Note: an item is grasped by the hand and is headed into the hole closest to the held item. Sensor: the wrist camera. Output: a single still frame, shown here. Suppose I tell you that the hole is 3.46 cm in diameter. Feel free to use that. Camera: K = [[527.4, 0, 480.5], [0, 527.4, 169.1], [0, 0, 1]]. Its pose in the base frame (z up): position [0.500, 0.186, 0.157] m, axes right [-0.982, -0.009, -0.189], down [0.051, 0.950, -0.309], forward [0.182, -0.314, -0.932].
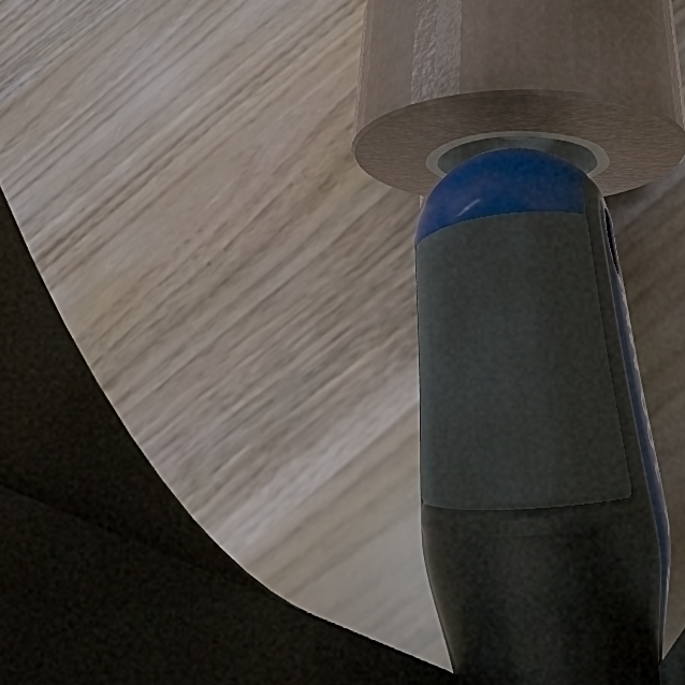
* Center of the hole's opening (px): (516, 165)
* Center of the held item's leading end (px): (505, 162)
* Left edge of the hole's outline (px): (437, 166)
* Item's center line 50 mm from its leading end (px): (538, 471)
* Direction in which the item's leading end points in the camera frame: [-0.07, -0.90, 0.42]
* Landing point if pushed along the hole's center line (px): (505, 135)
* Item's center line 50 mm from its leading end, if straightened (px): (507, 466)

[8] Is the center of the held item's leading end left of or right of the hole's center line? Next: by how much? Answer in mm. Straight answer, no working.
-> Left, 2 mm

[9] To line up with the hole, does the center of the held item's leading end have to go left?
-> No

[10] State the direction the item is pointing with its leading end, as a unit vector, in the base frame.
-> [0.10, -0.99, -0.10]

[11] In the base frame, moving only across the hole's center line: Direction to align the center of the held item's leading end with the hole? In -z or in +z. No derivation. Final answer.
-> -z

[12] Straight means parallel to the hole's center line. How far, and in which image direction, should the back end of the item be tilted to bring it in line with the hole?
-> 5° to the left

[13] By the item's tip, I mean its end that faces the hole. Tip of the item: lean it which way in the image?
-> Right

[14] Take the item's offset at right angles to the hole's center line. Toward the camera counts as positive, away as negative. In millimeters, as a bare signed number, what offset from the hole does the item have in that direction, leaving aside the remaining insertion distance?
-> 18

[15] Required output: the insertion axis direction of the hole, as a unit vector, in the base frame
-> [0.00, -1.00, 0.00]

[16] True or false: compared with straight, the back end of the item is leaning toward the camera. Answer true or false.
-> true

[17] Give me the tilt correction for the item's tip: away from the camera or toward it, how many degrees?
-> Toward the camera, 7°
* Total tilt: 8°
